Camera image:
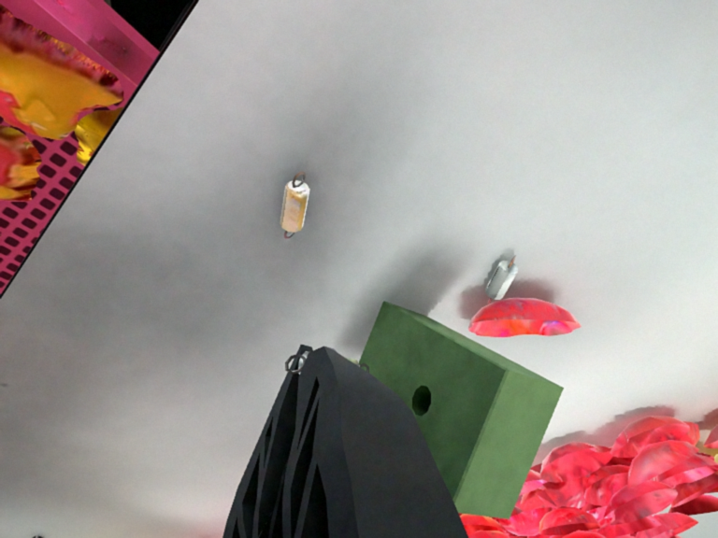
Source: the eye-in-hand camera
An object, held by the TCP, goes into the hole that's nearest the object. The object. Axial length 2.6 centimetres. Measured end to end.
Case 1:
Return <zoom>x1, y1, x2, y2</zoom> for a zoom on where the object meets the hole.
<zoom>270, 240, 520, 490</zoom>
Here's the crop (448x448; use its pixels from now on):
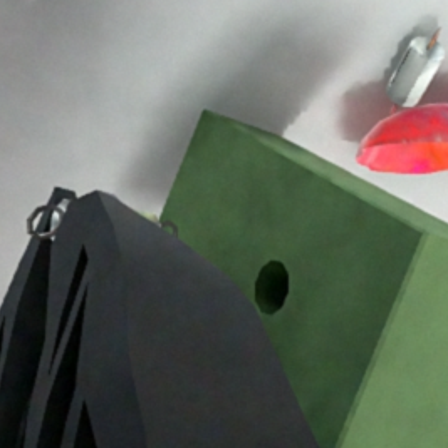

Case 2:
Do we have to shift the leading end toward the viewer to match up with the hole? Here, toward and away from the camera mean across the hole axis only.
no

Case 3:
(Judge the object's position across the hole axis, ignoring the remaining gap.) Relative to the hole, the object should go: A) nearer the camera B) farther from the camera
B

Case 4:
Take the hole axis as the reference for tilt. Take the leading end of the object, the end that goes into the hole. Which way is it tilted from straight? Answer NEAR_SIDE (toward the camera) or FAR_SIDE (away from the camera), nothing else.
FAR_SIDE

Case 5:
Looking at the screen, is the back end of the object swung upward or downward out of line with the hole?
downward

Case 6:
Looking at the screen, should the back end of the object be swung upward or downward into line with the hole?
upward

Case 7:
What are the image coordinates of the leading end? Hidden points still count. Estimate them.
(177, 239)

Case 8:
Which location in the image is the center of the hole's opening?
(271, 287)

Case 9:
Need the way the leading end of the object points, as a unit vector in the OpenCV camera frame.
[0.82, 0.23, 0.53]

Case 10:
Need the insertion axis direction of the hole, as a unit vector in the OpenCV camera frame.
[0.84, 0.32, 0.43]

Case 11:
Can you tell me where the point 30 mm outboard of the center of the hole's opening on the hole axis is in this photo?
(125, 250)

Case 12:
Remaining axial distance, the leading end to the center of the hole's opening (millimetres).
24.6 mm

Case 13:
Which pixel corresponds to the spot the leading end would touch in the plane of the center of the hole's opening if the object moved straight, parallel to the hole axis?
(297, 271)
